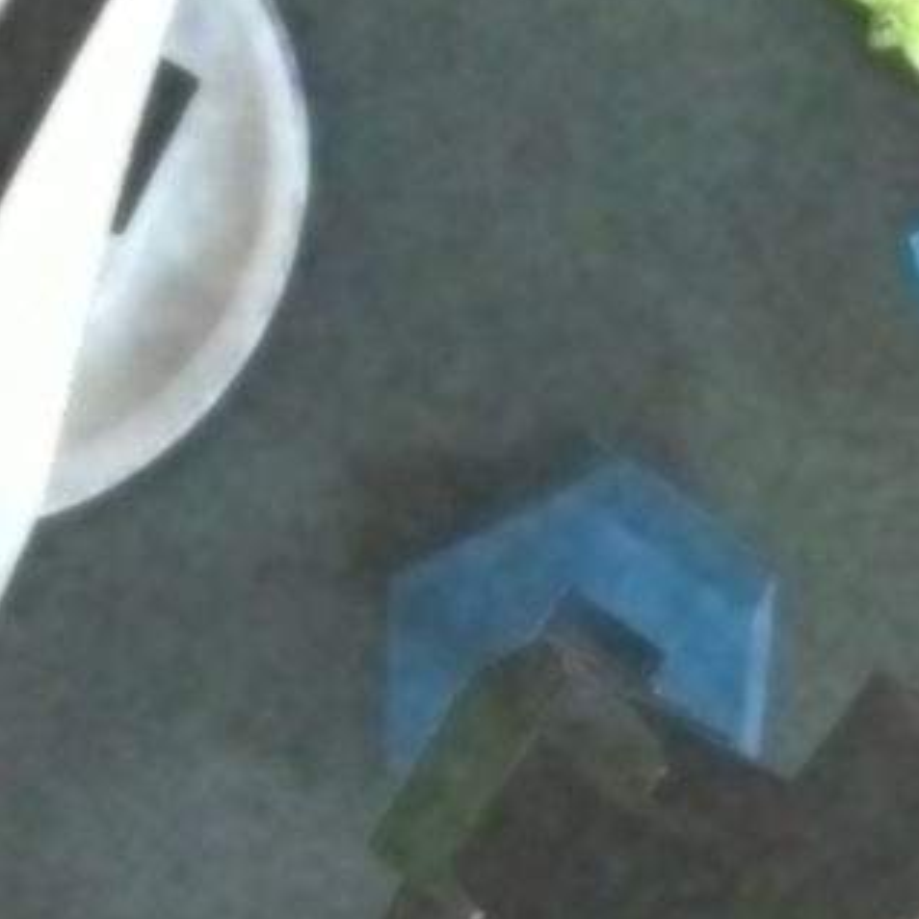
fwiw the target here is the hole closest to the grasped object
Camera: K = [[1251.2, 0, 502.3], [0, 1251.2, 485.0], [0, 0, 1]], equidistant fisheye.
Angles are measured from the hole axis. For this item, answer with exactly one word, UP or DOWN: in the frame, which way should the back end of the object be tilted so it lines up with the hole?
DOWN
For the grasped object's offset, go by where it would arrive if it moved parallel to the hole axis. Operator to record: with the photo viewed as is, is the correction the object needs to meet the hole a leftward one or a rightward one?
Leftward
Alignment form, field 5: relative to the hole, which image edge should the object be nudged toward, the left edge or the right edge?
Left edge
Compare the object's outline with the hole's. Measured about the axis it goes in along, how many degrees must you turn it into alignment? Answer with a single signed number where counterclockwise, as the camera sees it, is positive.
-2.5 degrees
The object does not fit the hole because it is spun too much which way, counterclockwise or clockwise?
counterclockwise
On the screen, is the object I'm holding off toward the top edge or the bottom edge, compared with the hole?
bottom
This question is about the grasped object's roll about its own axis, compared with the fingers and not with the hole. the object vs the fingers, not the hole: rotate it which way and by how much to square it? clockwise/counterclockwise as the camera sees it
clockwise, 2.4°
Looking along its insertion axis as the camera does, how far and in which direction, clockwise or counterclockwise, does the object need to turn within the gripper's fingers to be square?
It needs to turn 2.4° clockwise in the fingers.
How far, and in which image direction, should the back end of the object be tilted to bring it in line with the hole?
7.1° to the right
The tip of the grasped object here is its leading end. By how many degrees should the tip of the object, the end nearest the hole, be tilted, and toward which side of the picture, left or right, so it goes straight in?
7.1° to the left
